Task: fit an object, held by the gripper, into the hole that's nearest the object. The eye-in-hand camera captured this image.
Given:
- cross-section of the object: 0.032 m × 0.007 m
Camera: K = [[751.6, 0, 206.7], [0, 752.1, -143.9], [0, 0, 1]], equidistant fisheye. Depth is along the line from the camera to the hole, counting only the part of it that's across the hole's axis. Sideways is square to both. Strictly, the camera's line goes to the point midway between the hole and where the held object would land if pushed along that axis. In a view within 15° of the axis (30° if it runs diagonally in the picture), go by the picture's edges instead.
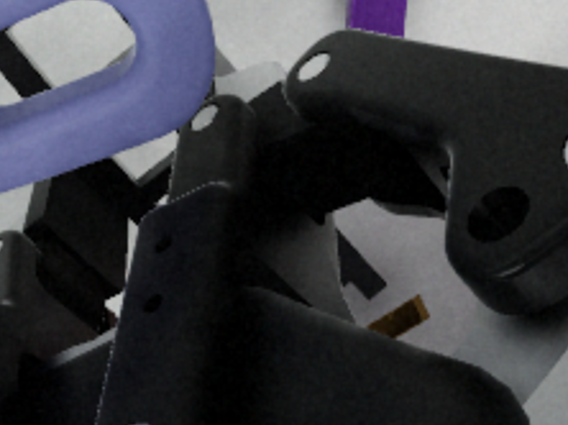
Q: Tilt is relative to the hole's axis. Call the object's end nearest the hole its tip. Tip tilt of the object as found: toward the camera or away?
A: As found, the tip is tilted 5° toward the camera.
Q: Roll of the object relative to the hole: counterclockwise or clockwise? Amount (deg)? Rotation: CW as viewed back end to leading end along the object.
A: Counterclockwise, 15°
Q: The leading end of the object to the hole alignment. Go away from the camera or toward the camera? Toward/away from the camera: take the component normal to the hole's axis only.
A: Toward
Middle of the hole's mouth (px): (359, 344)
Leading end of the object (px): (332, 321)
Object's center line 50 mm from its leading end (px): (206, 189)
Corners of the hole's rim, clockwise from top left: (299, 365), (412, 299), (422, 320), (304, 388)
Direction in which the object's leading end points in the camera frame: [0.60, 0.79, 0.08]
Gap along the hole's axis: 6 mm
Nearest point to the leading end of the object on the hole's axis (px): (346, 333)
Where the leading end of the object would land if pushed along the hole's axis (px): (344, 332)
